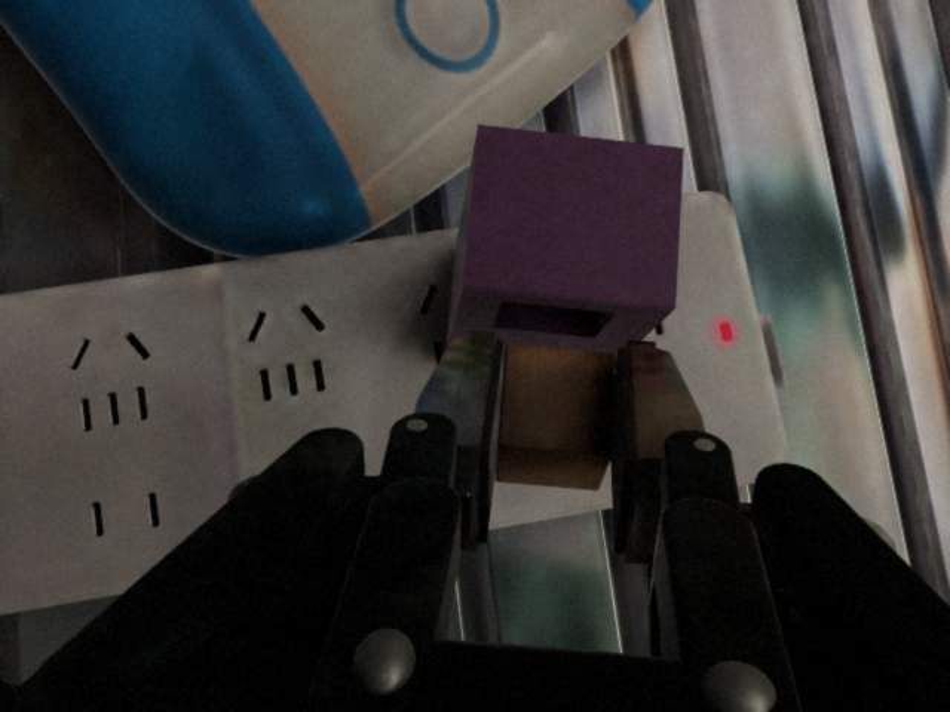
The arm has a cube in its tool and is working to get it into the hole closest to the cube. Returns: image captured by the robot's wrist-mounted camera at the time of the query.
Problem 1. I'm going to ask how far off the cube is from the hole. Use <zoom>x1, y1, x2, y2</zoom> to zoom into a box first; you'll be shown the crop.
<zoom>440, 240, 710, 510</zoom>
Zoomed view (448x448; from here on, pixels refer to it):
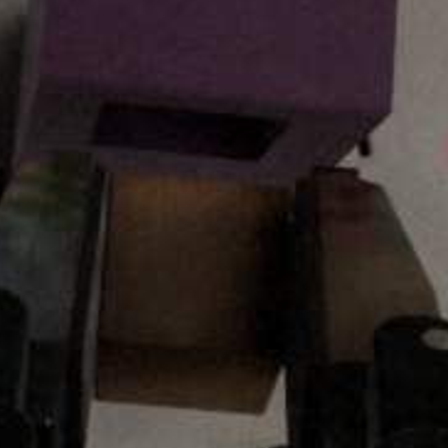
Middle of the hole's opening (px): [184, 132]
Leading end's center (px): [194, 216]
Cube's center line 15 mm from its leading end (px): [187, 341]
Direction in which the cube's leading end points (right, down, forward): [0.09, -0.90, 0.43]
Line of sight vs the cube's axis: 65.1°

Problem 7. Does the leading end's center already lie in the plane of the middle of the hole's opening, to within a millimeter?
No
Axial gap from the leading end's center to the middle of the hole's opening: 10.4 mm
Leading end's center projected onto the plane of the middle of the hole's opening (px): [201, 126]

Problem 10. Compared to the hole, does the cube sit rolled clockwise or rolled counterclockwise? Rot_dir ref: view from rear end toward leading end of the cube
Counterclockwise

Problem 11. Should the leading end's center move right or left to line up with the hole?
Left

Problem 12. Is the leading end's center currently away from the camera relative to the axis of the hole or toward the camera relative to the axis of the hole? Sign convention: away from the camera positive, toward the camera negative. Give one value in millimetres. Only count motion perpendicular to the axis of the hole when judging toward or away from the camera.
-3.6

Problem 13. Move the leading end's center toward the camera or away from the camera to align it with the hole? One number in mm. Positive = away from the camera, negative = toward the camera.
3.6

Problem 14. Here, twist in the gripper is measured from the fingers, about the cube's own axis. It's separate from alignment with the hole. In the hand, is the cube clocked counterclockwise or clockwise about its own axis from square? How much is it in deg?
Clockwise, 2.3°

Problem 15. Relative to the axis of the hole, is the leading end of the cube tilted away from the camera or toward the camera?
Away

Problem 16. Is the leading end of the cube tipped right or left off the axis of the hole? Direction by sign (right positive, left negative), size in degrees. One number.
-0.5
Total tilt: 13.5°
